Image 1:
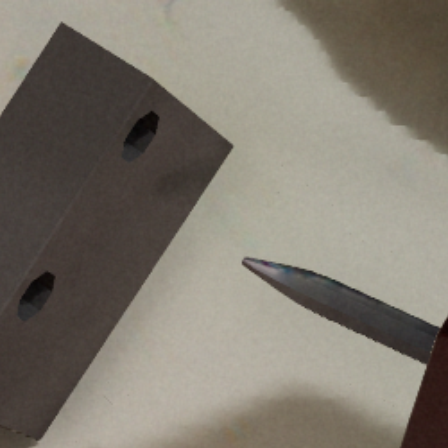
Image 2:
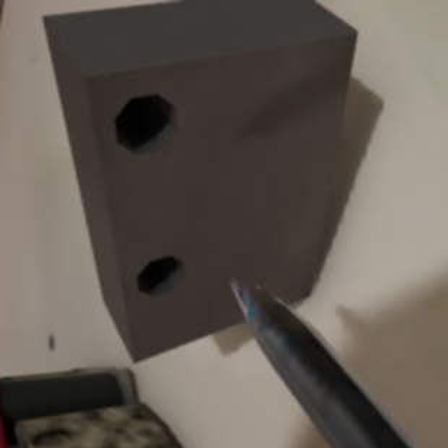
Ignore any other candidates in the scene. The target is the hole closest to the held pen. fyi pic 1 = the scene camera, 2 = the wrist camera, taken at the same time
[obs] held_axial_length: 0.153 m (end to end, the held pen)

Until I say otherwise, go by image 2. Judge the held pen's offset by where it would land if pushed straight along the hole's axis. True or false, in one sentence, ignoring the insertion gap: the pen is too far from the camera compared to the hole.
True, it is too far from the camera.

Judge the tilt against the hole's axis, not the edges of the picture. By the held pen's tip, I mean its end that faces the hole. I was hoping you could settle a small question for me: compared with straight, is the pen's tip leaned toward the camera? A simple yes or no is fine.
No

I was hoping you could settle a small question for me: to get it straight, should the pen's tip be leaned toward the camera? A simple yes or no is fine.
Yes
